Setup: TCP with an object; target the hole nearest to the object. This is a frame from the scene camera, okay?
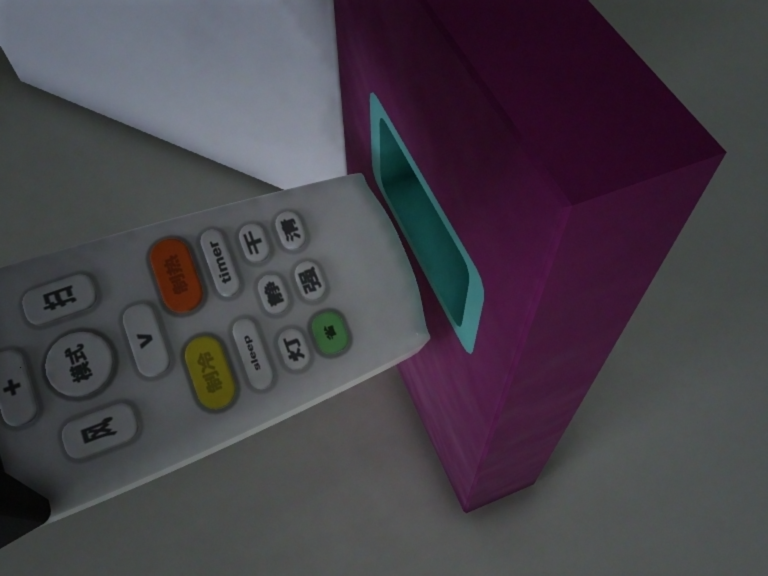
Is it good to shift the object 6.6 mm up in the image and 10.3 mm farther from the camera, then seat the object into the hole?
Not yet. That move goes the wrong way. Twist the object 19° counterclockwise, as seen from its rear end. Shift the object 6.6 mm up in the image and 10.3 mm closer to the camera. Then guide it straight in.

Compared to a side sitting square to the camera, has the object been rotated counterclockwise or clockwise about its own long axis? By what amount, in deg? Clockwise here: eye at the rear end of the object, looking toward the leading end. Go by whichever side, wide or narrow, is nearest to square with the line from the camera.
counterclockwise, 13°
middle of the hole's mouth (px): (419, 221)
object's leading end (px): (401, 260)
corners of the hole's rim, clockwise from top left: (379, 111), (471, 271), (460, 332), (380, 183)
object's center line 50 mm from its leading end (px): (173, 343)
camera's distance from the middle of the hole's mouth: 14.1 cm
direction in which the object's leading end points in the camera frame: [0.92, -0.34, 0.17]
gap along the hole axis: 3.7 mm
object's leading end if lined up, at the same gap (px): (402, 226)
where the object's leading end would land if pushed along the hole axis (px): (417, 255)
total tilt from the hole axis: 2°
